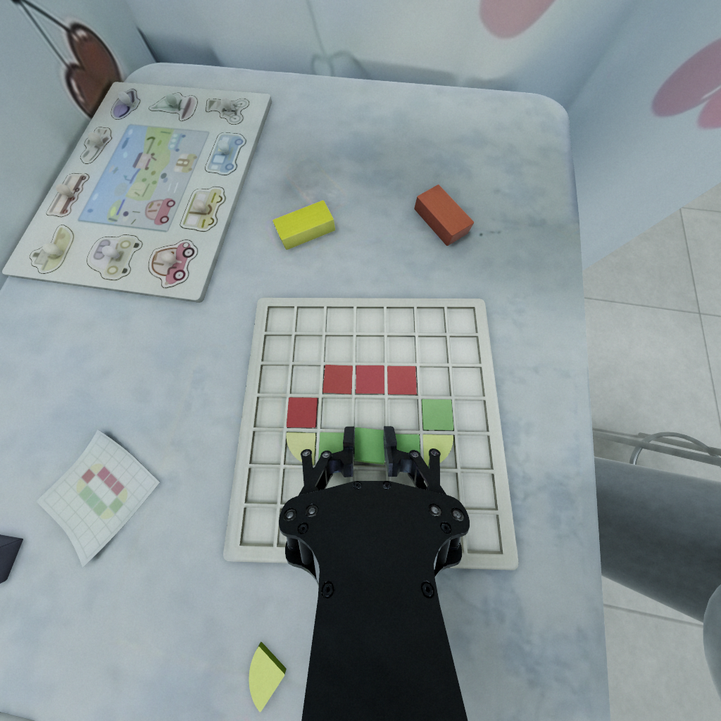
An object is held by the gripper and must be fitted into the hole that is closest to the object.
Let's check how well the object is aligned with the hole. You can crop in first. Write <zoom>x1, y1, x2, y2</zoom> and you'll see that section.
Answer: <zoom>320, 400, 420, 500</zoom>
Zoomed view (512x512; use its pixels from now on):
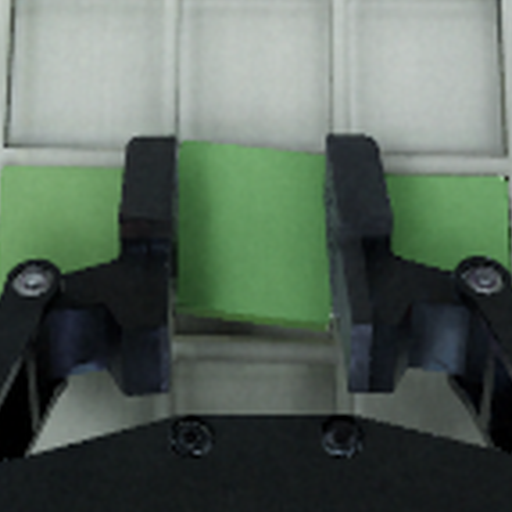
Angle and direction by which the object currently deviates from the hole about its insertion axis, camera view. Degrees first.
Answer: 5° clockwise
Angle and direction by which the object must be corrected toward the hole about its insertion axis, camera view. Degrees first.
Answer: 5° counterclockwise
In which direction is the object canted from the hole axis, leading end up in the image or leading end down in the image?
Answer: Down
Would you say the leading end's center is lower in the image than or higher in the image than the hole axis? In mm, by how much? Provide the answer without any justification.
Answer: 5 mm higher
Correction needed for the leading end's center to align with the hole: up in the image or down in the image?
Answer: Down
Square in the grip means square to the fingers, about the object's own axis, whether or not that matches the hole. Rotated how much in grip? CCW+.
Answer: -7°
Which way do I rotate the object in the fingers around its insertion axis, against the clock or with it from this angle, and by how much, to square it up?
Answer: Against the clock, 7°
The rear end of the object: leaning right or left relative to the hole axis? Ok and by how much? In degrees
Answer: Hard to tell from this view: somewhere between 22 deg left and 7 deg right. A closer look or another angle would help.
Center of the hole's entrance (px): (254, 255)
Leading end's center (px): (251, 235)
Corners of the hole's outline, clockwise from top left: (175, 168), (334, 171), (336, 345), (171, 342)
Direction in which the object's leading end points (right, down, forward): [0.01, 0.67, 0.74]
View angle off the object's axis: 20 deg
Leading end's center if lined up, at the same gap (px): (255, 266)
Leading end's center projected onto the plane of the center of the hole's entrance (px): (250, 225)
